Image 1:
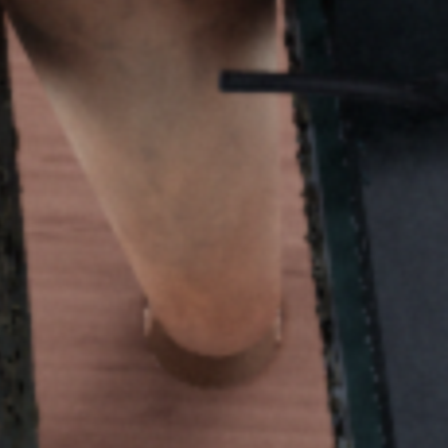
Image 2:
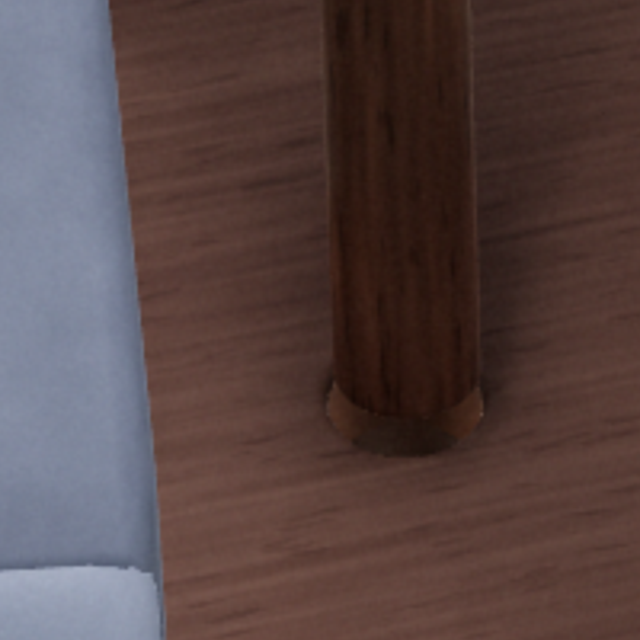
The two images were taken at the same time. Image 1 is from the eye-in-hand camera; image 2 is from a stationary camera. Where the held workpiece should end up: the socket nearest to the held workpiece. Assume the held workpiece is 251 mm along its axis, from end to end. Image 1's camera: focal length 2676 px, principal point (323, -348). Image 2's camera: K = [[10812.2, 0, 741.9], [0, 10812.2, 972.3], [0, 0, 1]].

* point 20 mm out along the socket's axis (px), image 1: (214, 257)
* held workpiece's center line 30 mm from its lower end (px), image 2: (396, 74)
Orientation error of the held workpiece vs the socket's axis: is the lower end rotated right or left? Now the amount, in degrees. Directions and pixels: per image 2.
right, 1°
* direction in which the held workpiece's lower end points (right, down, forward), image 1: [-0.01, 0.33, 0.94]
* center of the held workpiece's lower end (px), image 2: (407, 378)
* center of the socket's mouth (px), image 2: (405, 396)
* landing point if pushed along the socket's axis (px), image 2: (407, 411)
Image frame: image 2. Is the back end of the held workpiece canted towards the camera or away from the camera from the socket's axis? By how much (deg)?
away, 10°
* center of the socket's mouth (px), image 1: (212, 319)
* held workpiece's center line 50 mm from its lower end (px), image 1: (200, 223)
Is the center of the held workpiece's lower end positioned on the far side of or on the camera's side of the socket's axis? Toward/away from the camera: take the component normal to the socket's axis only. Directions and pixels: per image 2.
camera's side
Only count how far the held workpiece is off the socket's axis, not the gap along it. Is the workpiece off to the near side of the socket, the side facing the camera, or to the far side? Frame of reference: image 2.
near
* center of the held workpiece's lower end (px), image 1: (216, 290)
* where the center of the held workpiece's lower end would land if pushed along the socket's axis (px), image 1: (216, 301)
